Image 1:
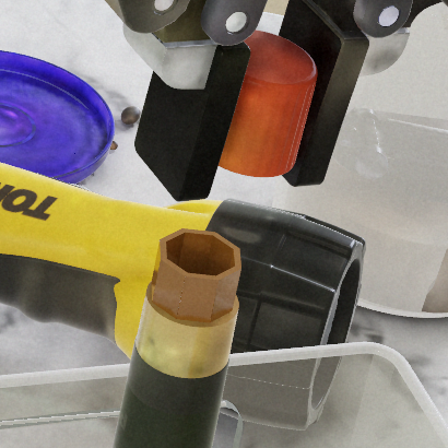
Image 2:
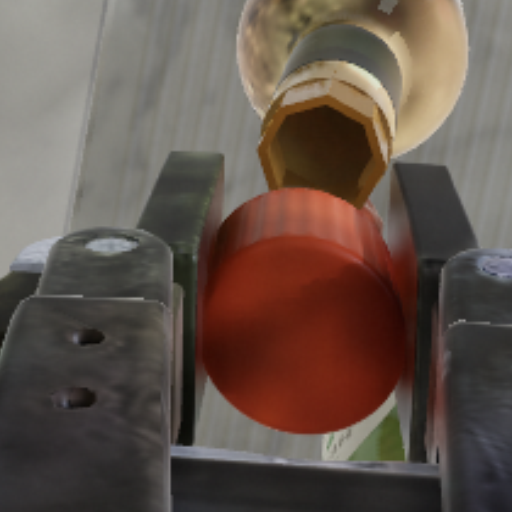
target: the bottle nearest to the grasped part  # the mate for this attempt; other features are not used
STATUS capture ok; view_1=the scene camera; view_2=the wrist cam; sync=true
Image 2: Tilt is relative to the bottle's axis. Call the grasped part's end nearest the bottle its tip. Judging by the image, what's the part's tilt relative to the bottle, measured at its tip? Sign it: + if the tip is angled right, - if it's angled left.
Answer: -6°
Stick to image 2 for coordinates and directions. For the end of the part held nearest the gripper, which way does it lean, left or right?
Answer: right
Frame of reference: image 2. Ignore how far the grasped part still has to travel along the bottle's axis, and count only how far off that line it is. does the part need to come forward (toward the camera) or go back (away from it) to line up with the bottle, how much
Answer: forward, 6 mm
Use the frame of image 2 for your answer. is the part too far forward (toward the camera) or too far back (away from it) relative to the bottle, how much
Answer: too far back, 6 mm
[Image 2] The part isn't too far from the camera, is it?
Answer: Yes, it is.
